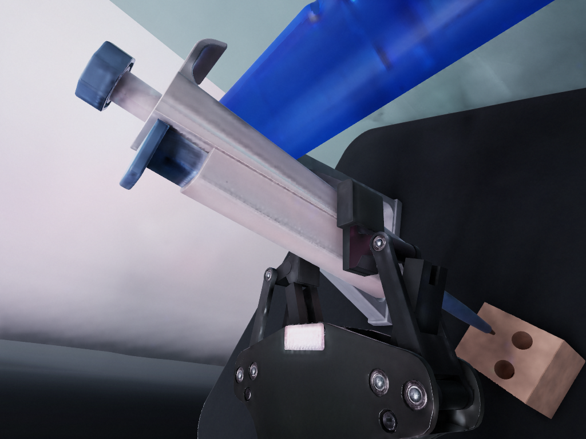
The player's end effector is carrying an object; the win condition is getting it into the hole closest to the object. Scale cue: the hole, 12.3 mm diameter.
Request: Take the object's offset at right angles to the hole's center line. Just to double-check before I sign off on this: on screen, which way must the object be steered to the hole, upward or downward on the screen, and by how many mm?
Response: Upward, 2.5 mm

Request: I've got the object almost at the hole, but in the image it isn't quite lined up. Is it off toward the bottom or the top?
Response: bottom

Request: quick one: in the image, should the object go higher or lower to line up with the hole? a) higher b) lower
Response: a

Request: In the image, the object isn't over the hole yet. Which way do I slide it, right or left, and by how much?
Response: Right, 7.5 mm

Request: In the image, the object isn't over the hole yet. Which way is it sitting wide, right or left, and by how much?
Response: Left, 7.5 mm

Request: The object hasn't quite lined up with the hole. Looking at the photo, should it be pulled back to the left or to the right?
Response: It should be pulled back to the right.
